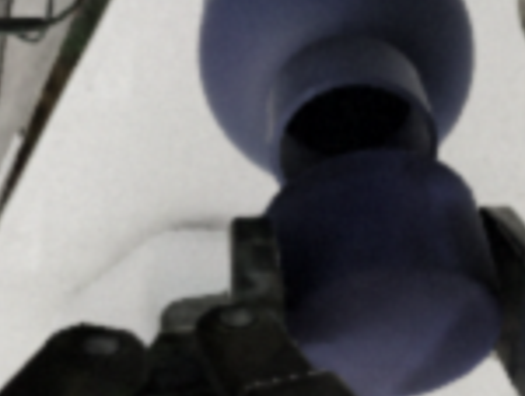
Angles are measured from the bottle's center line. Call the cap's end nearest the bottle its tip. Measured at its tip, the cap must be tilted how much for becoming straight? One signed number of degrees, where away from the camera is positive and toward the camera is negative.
+13°
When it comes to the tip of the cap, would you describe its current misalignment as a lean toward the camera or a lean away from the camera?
Toward
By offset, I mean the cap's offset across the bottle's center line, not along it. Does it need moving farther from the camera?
No.
